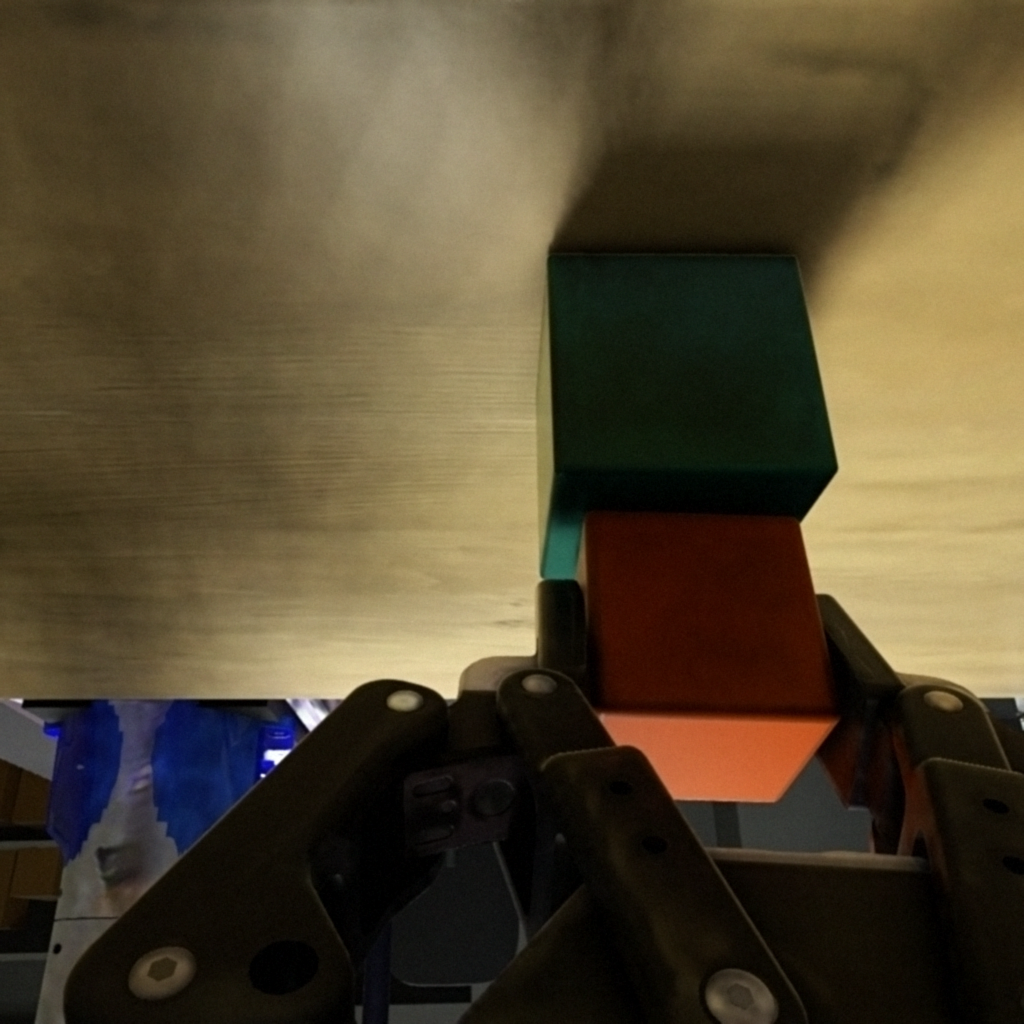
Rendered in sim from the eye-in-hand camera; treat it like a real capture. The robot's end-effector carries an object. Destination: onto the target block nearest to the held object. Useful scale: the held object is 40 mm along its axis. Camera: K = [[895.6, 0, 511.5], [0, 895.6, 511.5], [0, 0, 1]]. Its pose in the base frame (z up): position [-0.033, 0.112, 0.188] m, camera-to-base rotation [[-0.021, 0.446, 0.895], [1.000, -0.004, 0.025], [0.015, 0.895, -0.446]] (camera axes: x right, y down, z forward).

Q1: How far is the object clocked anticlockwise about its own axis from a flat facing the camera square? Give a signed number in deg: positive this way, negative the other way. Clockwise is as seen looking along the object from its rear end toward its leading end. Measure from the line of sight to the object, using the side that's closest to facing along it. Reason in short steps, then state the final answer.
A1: Across its leading end, its midline runs from (576, 565) to (773, 571)
Square to the camera, that would run from (577, 577) to (776, 559)
So it's rolled about 13° clockwise
So: -13
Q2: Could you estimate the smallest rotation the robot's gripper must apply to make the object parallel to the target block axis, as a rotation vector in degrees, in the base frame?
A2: [-2, 10, 0]
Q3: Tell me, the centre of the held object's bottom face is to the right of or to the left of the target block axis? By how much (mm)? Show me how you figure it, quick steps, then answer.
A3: Leading end at (675, 568), target block at (672, 533)
Gap along the axis ≈ 6.4 mm
Pushed straight on, it lands at (672, 539)
Its miss has a component of 0.8 px to the left
Scale that way ≈ 5.08 px/mm
Offset = 0.8 / 5.08 = 0.2 mm
So: 0.2 mm left
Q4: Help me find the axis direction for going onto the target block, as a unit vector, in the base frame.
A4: [0.00, 0.00, -1.00]
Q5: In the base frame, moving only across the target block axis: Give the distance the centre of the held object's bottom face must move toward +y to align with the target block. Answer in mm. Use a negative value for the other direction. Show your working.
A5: Move to the right ≈ 0.1 mm, along [-0.22, 0.98, 0.00]
Move away from the viewer ≈ -2.8 mm, along [0.98, 0.22, 0.00]
y: 0.1 × 0.98 + -2.8 × 0.22 = -0.5 mm
So: -0.5
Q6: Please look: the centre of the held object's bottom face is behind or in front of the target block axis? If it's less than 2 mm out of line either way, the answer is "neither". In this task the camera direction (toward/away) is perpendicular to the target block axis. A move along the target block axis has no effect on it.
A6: Behind
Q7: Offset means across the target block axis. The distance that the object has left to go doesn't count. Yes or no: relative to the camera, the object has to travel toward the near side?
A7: Yes
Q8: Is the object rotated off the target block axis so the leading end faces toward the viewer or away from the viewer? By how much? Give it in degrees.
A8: 11 degrees away
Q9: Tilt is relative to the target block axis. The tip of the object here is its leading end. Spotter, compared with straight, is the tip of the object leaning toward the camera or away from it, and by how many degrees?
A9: Away from the camera, 11°
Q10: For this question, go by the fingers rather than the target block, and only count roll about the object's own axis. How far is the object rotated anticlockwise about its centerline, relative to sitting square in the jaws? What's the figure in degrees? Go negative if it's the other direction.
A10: 0
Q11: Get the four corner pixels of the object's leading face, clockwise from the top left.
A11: (584, 505), (801, 512), (750, 620), (569, 615)
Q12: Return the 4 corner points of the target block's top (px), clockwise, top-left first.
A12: (553, 471), (843, 470), (763, 580), (539, 582)
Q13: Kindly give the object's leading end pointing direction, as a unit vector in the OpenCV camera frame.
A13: [0.02, -0.80, 0.60]
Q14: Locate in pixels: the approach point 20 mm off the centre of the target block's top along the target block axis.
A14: (682, 629)
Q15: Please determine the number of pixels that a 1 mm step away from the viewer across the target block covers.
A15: 2.1
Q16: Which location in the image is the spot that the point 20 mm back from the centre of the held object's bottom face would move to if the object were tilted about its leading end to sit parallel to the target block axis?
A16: (685, 666)
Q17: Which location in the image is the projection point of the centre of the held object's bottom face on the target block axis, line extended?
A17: (675, 562)
